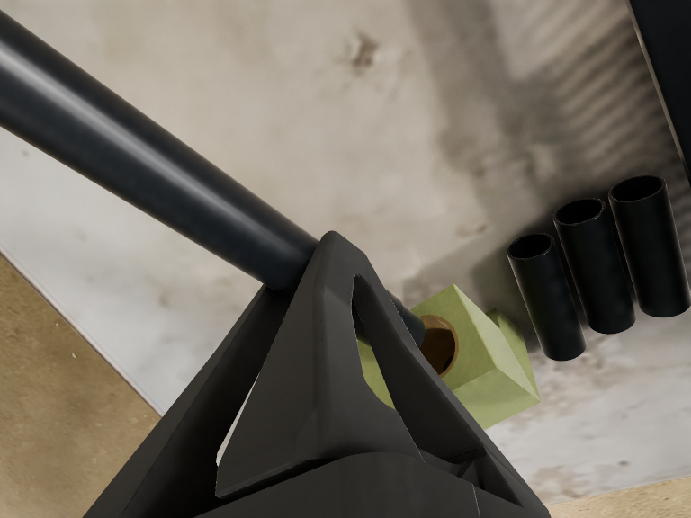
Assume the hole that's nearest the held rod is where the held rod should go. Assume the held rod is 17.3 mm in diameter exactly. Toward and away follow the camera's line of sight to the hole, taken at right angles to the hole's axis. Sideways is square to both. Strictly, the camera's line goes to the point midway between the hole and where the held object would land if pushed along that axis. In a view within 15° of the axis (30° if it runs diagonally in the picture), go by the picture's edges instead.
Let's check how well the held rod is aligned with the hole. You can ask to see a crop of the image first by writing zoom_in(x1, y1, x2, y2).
zoom_in(200, 160, 450, 410)
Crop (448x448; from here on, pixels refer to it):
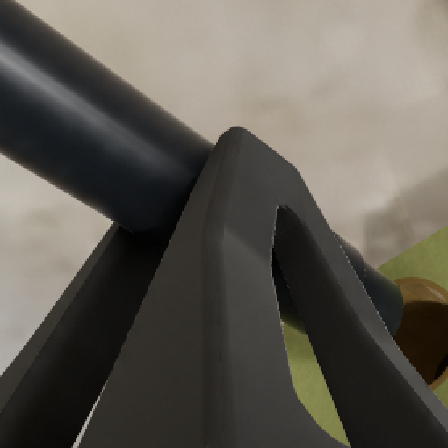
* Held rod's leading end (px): [368, 316]
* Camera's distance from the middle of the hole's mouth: 16.4 cm
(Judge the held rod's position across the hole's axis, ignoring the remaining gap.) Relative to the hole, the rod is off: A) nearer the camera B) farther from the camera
B
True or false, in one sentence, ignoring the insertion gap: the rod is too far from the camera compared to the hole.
True, it is too far from the camera.
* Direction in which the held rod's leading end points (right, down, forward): [0.66, 0.48, 0.57]
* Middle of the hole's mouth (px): [403, 337]
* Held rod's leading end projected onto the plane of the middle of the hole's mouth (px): [385, 327]
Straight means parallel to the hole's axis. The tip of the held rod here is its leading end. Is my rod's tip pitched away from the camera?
No.
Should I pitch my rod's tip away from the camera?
Yes.
